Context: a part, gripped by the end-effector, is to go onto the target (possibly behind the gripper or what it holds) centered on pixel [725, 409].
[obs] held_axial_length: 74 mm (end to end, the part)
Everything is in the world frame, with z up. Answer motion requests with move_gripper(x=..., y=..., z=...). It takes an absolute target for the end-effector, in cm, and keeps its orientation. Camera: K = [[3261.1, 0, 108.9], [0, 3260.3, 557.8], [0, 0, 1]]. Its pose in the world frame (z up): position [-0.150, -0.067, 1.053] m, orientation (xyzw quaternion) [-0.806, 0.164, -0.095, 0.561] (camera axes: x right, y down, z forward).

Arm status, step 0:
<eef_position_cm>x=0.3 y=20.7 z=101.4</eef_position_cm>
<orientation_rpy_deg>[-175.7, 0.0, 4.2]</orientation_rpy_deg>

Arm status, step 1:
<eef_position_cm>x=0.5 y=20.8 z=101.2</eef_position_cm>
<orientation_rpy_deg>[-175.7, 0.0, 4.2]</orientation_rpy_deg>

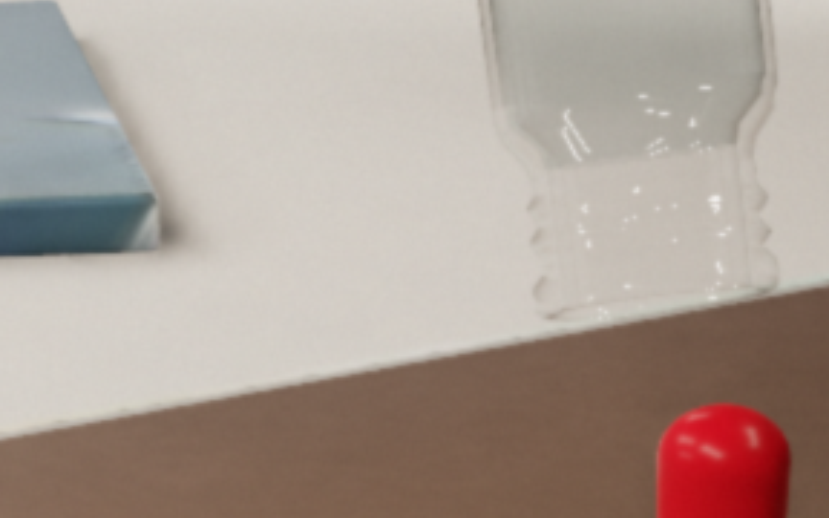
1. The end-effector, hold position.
move_gripper(x=0.5, y=20.8, z=101.2)

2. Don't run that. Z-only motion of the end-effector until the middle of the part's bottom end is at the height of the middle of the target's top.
move_gripper(x=0.5, y=20.8, z=100.1)

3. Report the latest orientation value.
[-175.7, 0.0, 4.2]
